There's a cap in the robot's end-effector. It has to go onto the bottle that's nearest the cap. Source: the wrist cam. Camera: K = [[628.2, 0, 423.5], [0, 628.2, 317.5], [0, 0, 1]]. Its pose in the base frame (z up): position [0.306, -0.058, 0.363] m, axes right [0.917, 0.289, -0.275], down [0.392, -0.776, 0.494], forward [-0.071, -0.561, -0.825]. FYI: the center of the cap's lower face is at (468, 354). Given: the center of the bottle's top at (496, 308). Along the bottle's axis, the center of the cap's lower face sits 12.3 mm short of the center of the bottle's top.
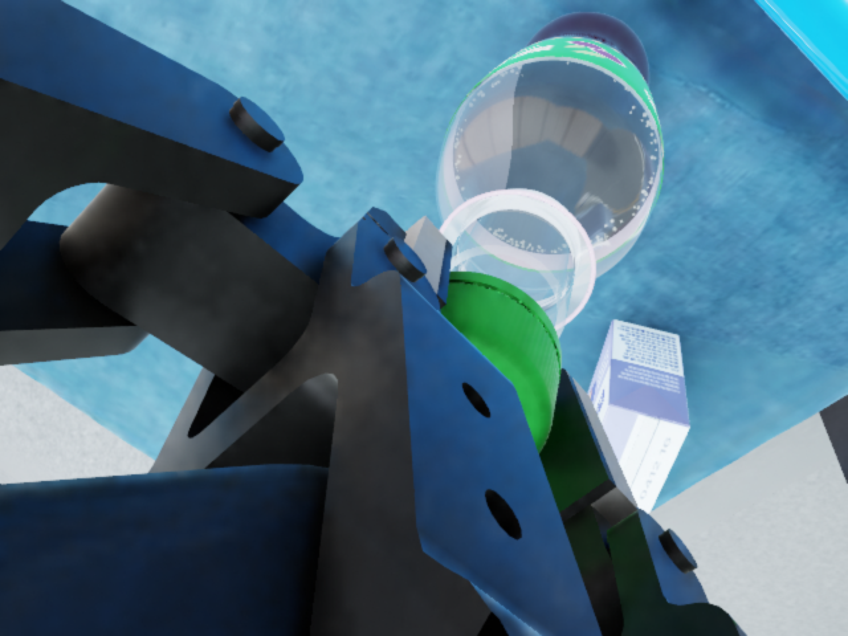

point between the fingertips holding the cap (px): (462, 355)
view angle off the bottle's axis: 31 degrees
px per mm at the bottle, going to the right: 5.6
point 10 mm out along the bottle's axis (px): (485, 337)
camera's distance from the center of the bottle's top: 11.4 cm
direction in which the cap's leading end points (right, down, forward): [0.25, -0.47, 0.85]
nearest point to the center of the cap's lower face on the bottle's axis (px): (482, 344)
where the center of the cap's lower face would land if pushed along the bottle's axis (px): (483, 317)
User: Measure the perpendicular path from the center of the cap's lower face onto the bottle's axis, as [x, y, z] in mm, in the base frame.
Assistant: [1.5, 2.9, 0.0]
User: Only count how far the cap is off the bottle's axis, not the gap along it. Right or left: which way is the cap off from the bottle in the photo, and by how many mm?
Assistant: Left, 2 mm
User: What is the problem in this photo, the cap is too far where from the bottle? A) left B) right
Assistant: A
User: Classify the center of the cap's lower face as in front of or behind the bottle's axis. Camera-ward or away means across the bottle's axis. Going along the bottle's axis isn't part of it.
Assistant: behind
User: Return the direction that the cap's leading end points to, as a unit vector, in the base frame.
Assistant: [-0.02, -0.04, -1.00]
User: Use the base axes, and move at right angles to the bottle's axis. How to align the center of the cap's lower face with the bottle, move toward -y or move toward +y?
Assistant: +y
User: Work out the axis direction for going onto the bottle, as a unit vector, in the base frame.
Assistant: [0.00, 0.00, -1.00]
